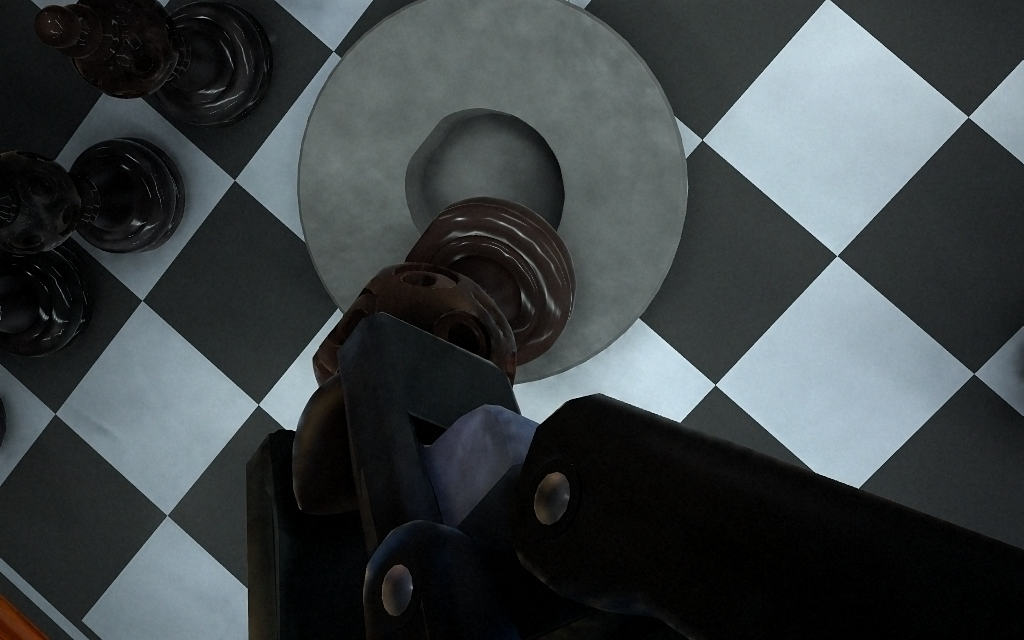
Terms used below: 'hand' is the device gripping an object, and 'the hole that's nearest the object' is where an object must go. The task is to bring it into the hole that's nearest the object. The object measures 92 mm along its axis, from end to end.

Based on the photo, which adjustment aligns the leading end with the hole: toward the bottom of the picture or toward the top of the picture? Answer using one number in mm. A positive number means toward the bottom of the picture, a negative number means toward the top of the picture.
-16
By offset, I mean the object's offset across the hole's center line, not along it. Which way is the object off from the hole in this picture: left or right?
right
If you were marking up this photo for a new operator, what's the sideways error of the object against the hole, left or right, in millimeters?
Right, 5 mm
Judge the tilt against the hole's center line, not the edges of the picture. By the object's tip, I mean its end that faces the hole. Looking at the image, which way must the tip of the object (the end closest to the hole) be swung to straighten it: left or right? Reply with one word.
left
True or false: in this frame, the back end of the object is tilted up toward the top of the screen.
False
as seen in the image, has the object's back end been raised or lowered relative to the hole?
it's been lowered.
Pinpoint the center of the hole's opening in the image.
(485, 190)
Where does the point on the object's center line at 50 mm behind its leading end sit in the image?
(419, 371)
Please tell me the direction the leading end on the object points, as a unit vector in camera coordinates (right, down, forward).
[0.20, -0.30, 0.93]
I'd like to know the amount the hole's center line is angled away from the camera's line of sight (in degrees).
11°
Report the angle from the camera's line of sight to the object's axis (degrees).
20°
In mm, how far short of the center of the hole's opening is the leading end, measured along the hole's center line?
Can't tell exactly when looking along the axis: roughly 10 to 32 mm. A look from the side would settle it.
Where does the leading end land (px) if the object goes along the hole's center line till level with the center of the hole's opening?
(509, 271)
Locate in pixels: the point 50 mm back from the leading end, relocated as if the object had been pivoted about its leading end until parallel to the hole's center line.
(428, 309)
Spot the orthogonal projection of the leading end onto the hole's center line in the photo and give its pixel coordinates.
(469, 190)
